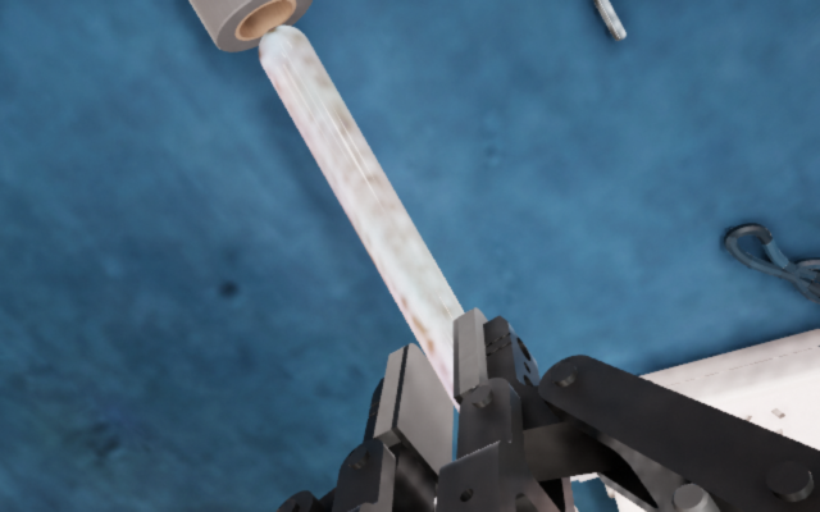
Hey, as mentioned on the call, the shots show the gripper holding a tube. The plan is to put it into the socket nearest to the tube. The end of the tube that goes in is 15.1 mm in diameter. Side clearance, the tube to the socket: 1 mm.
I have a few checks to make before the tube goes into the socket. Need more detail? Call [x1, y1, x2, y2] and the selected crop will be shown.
[180, 0, 460, 280]
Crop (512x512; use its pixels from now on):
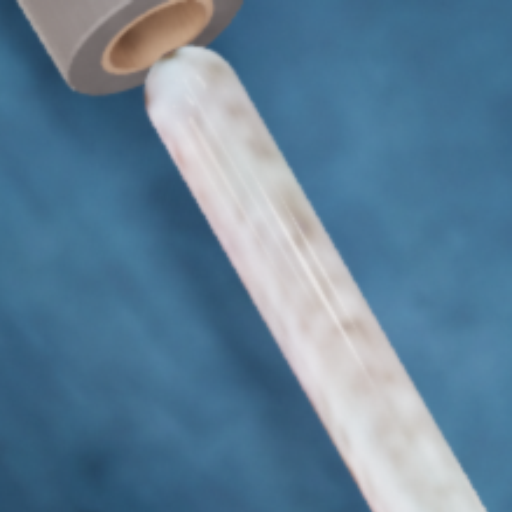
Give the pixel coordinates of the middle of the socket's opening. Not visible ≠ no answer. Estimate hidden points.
(158, 35)
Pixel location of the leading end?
(170, 56)
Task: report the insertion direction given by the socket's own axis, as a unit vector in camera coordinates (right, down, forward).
[-0.52, -0.86, -0.02]
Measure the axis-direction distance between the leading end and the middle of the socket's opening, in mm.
2.6 mm
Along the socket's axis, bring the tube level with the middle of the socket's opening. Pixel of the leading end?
(161, 41)
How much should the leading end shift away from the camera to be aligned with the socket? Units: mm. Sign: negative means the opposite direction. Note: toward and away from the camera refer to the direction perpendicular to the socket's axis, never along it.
-2.8
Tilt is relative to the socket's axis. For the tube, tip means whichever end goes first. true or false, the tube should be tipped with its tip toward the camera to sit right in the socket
true
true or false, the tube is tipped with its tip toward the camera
false
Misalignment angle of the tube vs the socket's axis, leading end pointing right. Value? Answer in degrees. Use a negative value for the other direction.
1.5
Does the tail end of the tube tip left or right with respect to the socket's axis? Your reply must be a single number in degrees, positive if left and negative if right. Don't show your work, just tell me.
1.5
